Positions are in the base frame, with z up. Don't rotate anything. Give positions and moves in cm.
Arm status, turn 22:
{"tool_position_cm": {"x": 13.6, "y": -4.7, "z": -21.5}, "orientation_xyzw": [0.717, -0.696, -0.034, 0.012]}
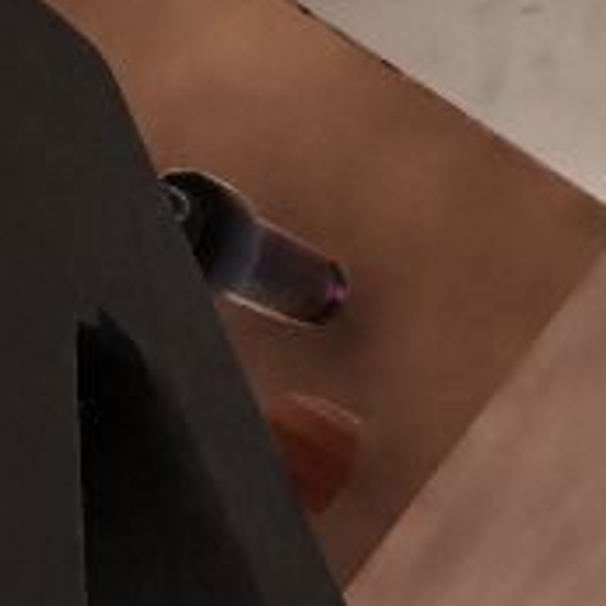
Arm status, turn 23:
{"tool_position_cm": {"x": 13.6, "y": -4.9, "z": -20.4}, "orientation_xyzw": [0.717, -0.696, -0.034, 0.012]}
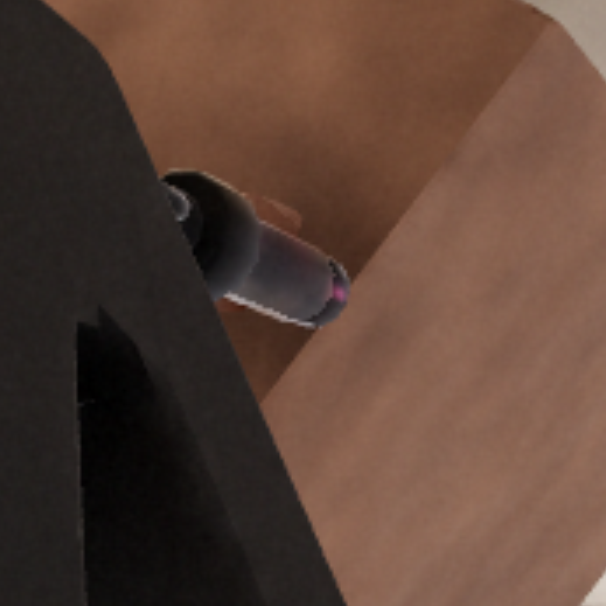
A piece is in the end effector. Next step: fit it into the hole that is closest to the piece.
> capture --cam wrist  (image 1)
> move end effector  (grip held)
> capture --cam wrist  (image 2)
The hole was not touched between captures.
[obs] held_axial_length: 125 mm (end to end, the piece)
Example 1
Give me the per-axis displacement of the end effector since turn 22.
{"x": 0.0, "y": -0.2, "z": 1.1}
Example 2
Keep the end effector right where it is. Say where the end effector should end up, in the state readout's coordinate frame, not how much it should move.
{"x": 13.6, "y": -4.9, "z": -20.4}
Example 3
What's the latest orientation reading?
[0.717, -0.696, -0.034, 0.012]
